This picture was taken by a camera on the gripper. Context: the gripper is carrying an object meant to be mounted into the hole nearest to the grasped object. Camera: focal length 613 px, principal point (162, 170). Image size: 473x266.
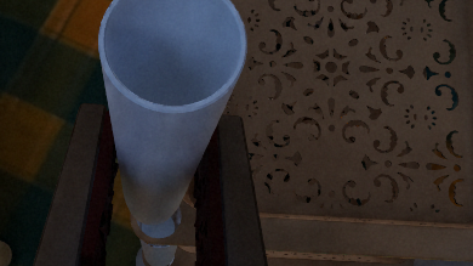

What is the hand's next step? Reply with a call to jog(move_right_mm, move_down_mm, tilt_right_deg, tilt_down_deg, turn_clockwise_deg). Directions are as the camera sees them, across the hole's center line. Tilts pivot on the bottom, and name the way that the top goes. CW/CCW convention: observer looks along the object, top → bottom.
jog(2.6, -0.5, -1, -1, 0)
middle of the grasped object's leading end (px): (152, 201)
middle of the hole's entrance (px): (158, 215)
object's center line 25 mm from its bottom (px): (154, 186)
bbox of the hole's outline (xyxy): [136, 193, 181, 238]
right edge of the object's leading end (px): (176, 201)
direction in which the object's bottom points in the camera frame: [-0.04, 0.21, 0.98]

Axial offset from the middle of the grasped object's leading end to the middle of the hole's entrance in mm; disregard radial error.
Unclear when looking along the axis: about 18 to 42 mm. A side view would help.
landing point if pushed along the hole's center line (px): (151, 217)
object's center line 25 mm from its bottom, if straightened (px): (152, 184)
